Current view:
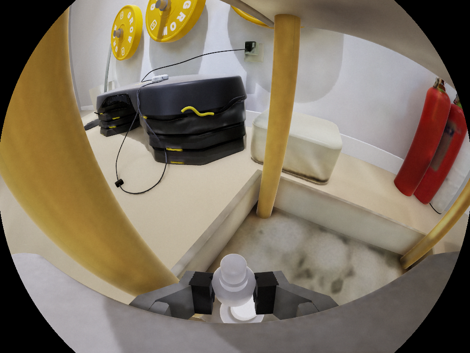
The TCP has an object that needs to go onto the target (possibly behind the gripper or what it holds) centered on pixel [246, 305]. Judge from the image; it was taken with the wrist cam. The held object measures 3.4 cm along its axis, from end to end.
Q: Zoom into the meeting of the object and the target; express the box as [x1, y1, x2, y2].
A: [160, 243, 270, 353]
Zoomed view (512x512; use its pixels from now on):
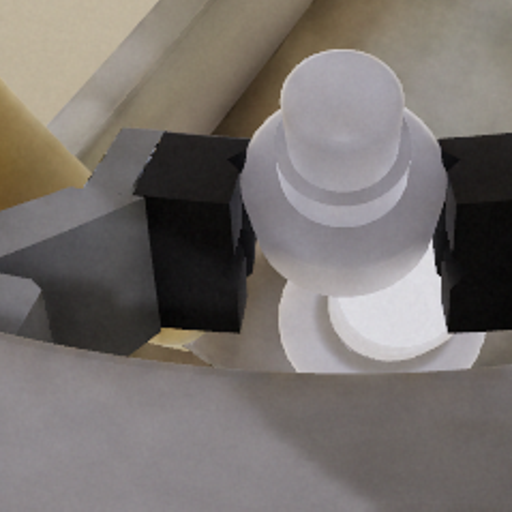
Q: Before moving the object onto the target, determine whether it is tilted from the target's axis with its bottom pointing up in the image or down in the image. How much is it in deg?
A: 6° down
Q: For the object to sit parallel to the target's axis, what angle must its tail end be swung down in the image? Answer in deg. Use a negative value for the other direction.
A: +6
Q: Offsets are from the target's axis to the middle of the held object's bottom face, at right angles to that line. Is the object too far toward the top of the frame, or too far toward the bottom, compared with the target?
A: Too far toward the top
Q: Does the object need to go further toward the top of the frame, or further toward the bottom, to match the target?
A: Further toward the bottom
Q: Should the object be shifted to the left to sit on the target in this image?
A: No
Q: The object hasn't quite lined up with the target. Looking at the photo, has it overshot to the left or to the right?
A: It has overshot to the left.
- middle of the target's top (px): [402, 289]
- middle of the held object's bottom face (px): [344, 214]
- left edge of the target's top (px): [332, 289]
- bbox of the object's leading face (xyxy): [253, 138, 434, 297]
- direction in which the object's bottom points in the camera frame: [0.00, 0.84, 0.54]
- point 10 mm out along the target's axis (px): [408, 279]
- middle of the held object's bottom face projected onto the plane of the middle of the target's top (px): [344, 219]
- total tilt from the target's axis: 6°
